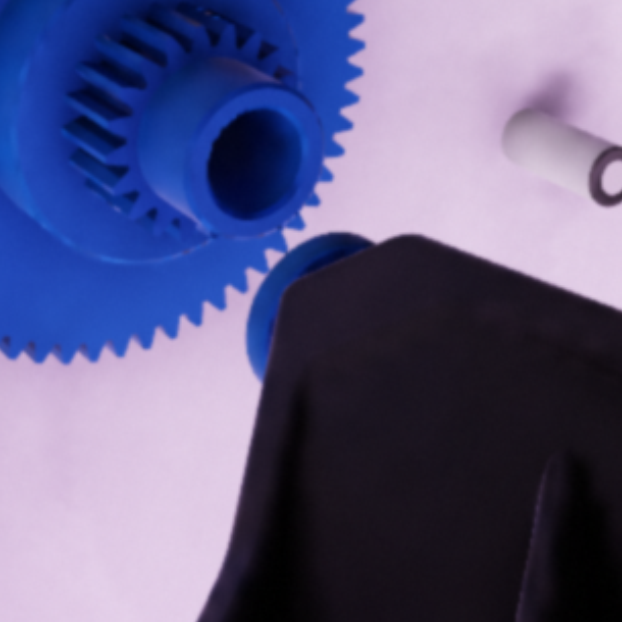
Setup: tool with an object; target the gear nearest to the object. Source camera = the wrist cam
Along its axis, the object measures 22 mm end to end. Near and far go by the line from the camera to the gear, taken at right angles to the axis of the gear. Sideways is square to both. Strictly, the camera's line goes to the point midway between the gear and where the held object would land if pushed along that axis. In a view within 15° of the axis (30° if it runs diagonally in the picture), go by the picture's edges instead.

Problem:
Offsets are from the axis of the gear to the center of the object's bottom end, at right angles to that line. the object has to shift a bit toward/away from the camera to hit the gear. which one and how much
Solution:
away, 2.5 mm

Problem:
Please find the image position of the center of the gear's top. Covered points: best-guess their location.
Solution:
(258, 162)

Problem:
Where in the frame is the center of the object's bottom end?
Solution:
(320, 315)

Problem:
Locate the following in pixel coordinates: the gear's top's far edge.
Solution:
(313, 198)

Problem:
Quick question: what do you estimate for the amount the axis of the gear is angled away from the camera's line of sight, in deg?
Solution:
34.1

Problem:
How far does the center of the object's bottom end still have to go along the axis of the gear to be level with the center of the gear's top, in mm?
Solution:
23.4 mm

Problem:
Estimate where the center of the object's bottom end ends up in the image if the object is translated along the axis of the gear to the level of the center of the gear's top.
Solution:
(191, 226)
